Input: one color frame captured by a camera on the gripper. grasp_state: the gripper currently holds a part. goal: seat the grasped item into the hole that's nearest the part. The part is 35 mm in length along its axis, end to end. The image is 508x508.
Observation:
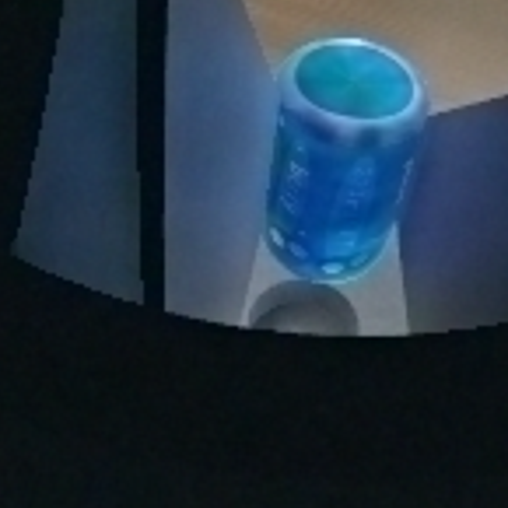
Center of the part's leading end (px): (322, 236)
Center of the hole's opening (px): (304, 328)
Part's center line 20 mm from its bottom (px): (340, 155)
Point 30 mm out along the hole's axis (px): (318, 251)
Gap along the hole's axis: 34.4 mm
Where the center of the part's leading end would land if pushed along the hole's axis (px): (305, 326)
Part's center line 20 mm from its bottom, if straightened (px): (336, 161)
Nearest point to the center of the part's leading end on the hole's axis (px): (321, 237)
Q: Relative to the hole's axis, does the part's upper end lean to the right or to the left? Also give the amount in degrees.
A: 1.4° right
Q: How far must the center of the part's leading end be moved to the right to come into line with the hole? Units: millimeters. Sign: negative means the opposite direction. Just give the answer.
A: -0.2
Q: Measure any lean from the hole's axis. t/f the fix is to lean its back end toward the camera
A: true
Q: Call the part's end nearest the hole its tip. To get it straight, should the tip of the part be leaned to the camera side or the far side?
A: Lean it 4.2° to the far side.
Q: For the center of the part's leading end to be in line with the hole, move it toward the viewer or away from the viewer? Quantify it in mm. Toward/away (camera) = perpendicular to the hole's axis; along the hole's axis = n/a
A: 0.4 mm toward
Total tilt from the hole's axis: 4.5°
